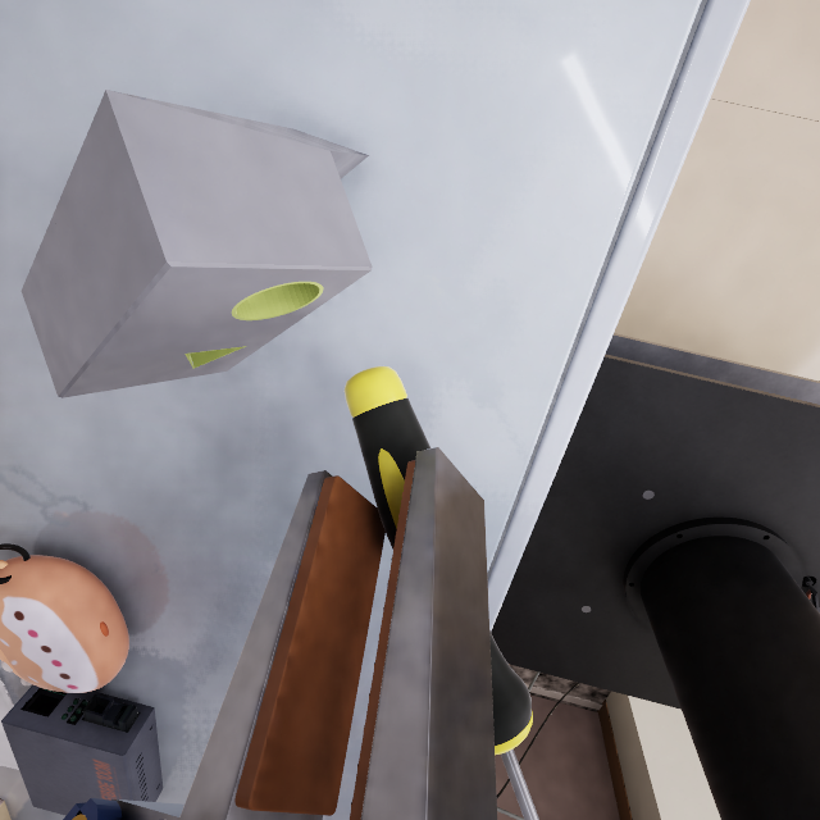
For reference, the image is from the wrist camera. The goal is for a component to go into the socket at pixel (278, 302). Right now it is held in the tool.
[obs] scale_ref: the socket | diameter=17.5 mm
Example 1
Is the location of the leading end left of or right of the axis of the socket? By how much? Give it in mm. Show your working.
Leading end at (366, 370), socket at (278, 302)
Gap along the axis ≈ 18.1 mm
Pushed straight in, it lands at (339, 296)
Its miss has a component of 59.0 px right
Scale that way ≈ 4.63 px/mm
Offset = 59.0 / 4.63 = 12.7 mm
Answer: Right, 12.7 mm
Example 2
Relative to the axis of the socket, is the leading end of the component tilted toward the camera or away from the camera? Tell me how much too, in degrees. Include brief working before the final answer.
If it were straight, the component would be seen about 83° from end-on
It's seen about 80° from end-on
Its rear end leans 83 - 80 = 3° toward the camera, so its leading end points away from the camera
Answer: Away, 3°
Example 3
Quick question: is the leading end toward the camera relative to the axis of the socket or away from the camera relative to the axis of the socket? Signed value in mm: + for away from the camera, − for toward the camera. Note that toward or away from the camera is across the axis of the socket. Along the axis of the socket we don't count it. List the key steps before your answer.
Leading end at (366, 370), socket at (278, 302)
Gap along the axis ≈ 18.1 mm
Pushed straight in, it lands at (339, 296)
Its miss has a component of 13.6 px away from the camera
Scale that way ≈ 1.4 px/mm
Offset = 13.6 / 1.4 = 9.7 mm
Answer: 9.7
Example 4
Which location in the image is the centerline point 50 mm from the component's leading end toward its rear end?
(443, 580)
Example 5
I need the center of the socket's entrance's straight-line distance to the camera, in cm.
10.5 cm
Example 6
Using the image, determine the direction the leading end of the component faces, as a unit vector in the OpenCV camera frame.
[-0.35, -0.93, 0.07]
